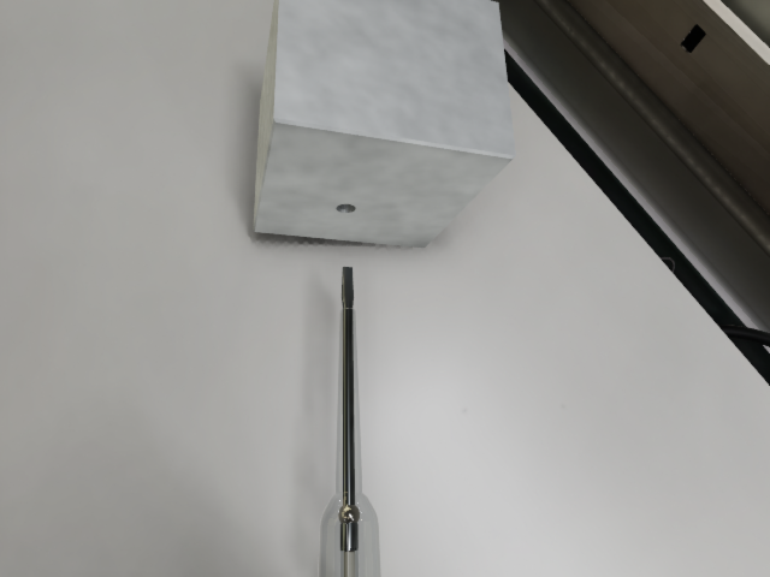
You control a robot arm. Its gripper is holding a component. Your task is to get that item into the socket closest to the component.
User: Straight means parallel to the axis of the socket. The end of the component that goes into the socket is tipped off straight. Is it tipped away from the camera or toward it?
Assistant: away

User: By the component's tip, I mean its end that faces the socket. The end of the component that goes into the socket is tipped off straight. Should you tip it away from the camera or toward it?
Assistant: toward

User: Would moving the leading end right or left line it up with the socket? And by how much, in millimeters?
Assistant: 0.4 mm left

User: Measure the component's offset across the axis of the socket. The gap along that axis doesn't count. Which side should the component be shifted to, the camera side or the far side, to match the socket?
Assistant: The far side, 1.5 mm.

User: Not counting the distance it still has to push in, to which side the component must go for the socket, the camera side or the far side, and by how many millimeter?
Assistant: To the far side, 1.5 mm.

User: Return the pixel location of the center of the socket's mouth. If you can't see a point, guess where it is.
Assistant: (345, 208)

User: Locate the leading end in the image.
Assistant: (347, 267)

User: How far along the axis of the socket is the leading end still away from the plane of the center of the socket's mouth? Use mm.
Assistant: 19.3 mm

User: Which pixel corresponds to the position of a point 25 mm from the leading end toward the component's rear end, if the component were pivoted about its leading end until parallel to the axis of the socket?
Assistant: (347, 353)

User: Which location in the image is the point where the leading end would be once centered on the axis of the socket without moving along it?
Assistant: (346, 269)

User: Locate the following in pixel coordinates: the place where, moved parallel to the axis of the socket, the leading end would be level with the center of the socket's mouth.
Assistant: (347, 206)
